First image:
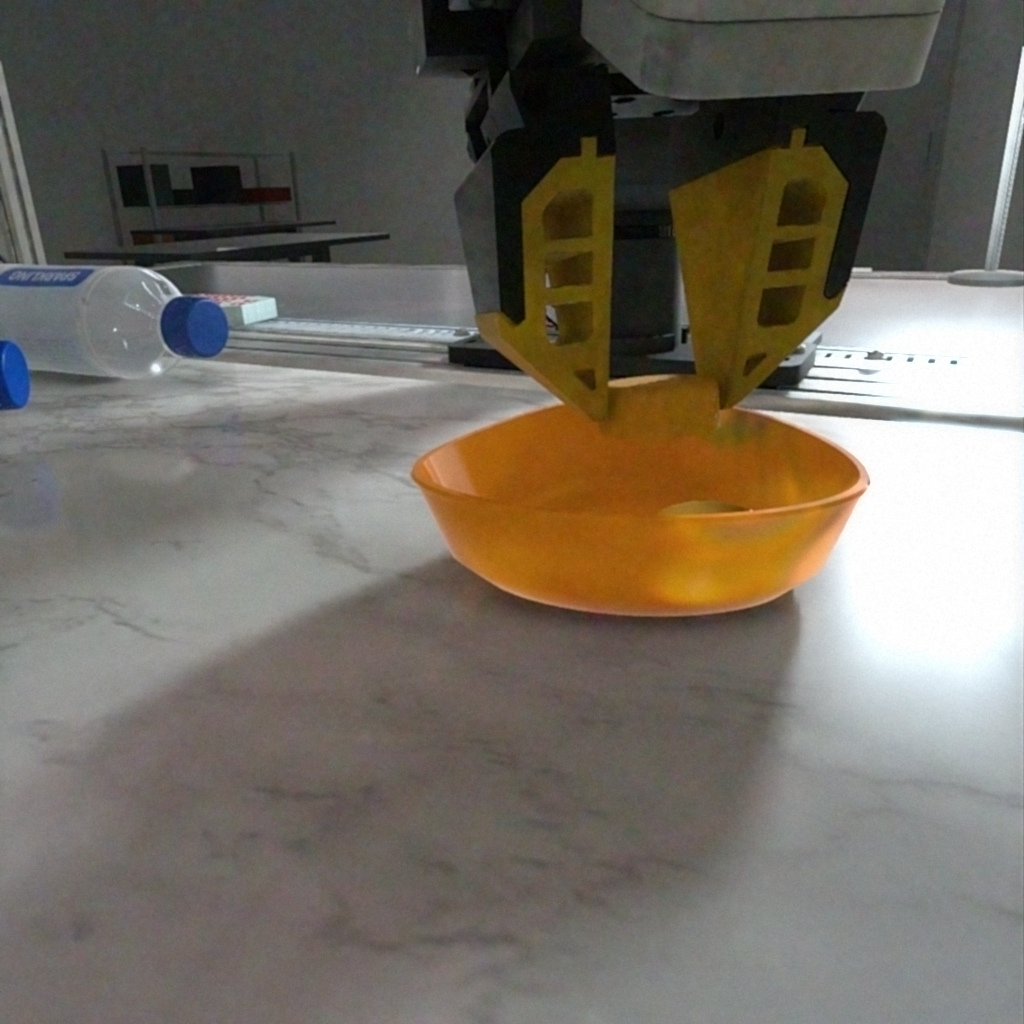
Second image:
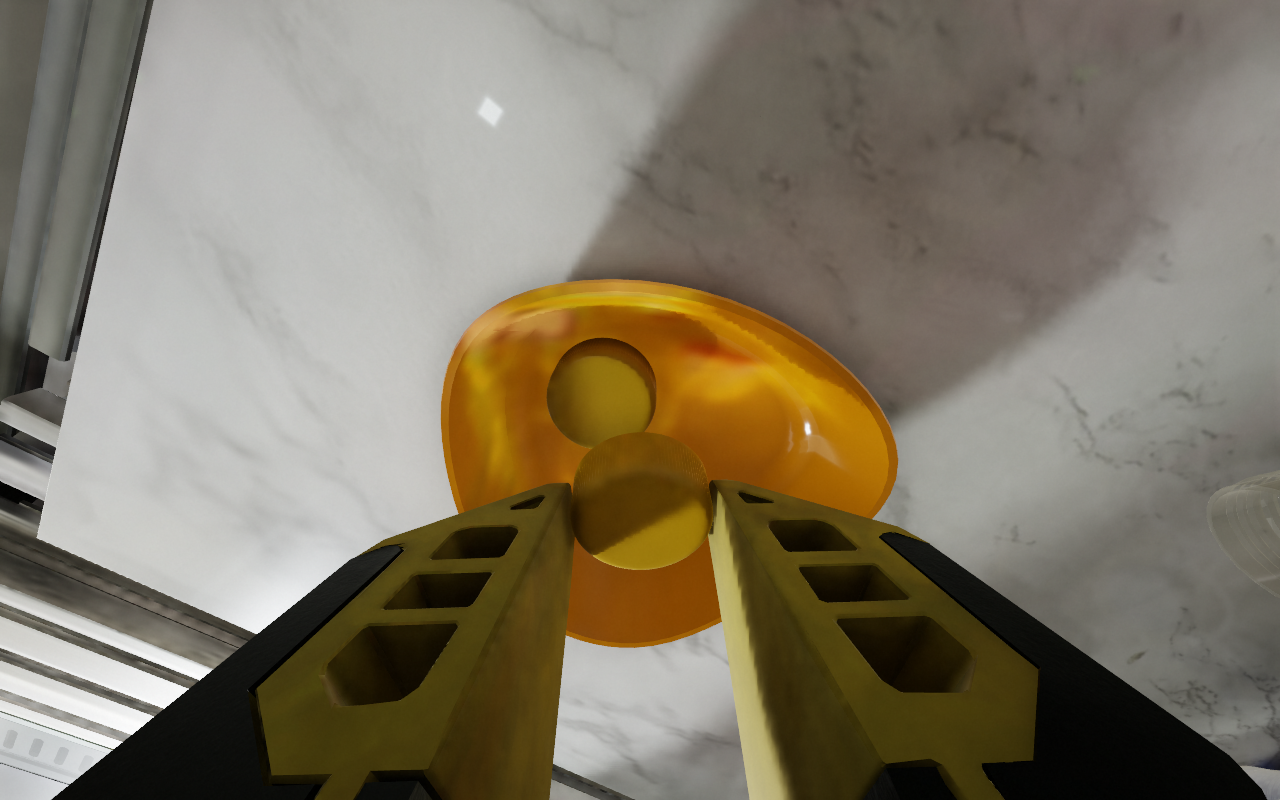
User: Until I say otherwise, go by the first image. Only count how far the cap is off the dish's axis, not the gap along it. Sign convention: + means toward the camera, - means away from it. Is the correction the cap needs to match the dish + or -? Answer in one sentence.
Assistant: The correction is -.
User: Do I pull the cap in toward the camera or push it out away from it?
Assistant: Push it out away from the camera, 4.2 mm.
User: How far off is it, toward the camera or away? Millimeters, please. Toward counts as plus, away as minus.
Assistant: +4.2 mm
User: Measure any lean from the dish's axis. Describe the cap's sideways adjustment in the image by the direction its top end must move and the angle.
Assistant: Right, 4.3°
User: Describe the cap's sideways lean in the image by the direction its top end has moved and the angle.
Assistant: Left, 4.3°
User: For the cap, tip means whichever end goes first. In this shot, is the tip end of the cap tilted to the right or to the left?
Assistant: It's tilted to the right.
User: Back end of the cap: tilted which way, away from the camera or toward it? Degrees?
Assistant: Away from the camera, 7.0°
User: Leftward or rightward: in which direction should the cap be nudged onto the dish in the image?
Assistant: Leftward
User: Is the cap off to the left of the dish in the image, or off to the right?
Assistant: It's off to the right.
